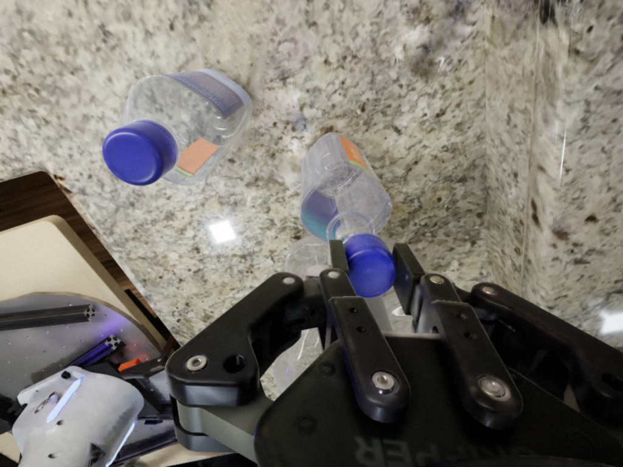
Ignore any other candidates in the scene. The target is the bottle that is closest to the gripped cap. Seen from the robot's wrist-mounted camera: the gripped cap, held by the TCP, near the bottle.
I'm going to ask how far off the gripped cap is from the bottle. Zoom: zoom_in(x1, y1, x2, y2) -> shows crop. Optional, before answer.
zoom_in(290, 180, 410, 300)
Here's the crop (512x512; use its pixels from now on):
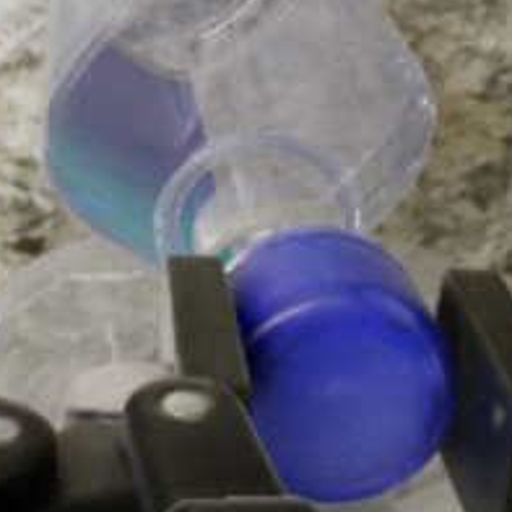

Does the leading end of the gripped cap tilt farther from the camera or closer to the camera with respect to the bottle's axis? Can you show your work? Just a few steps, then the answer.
If it were straight, the gripped cap would be seen about 36° from end-on
It's seen about 24° from end-on
Its rear end leans 36 - 24 = 12° closer to the camera, so its leading end points farther from the camera
=> Farther
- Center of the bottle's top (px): [275, 291]
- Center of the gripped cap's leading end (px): [309, 331]
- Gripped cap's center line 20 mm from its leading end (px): [333, 393]
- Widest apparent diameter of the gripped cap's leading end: 226 px
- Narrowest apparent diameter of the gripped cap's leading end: 205 px
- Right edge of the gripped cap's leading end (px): [419, 302]
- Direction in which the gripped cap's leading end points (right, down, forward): [0.01, -0.30, 0.95]
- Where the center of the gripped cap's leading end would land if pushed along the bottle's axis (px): [296, 285]
